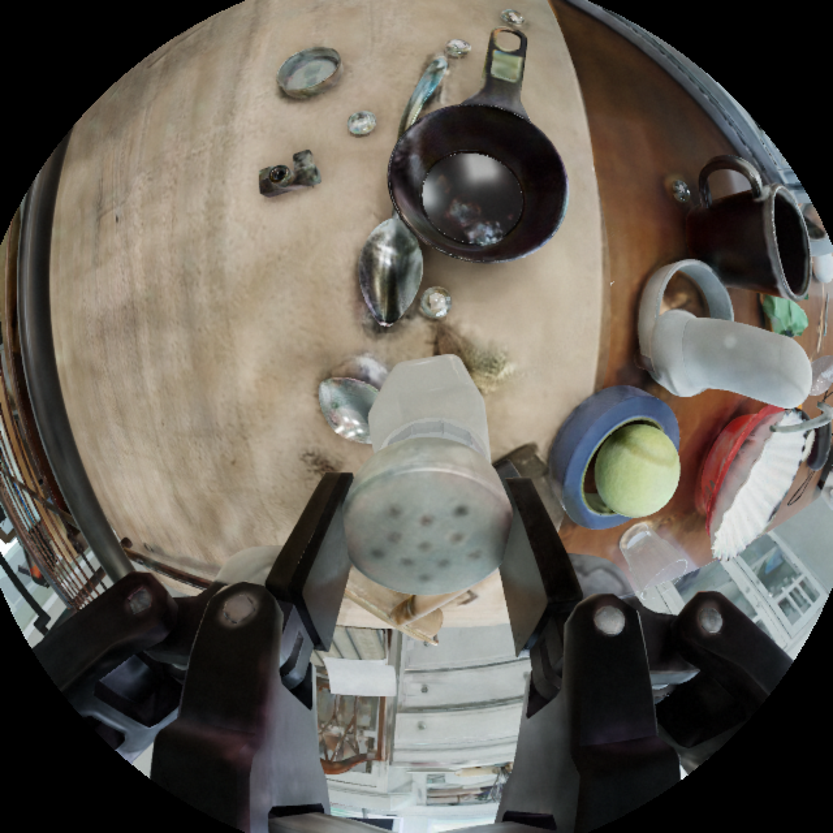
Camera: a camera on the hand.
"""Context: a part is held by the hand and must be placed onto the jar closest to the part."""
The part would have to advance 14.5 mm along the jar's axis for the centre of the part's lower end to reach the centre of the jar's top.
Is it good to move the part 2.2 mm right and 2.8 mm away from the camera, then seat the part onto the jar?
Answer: Not yet. Swing the part's rear end 3° away from the camera, pivoting on its leading end. Then make that move, and slide it straight on.
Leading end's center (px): (426, 504)
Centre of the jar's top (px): (433, 483)
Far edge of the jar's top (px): (433, 525)
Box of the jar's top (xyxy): [377, 431, 489, 525]
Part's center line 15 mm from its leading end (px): (425, 541)
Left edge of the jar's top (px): (377, 483)
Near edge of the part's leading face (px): (424, 433)
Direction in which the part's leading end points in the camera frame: [0.03, -0.31, 0.95]
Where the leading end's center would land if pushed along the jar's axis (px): (426, 476)
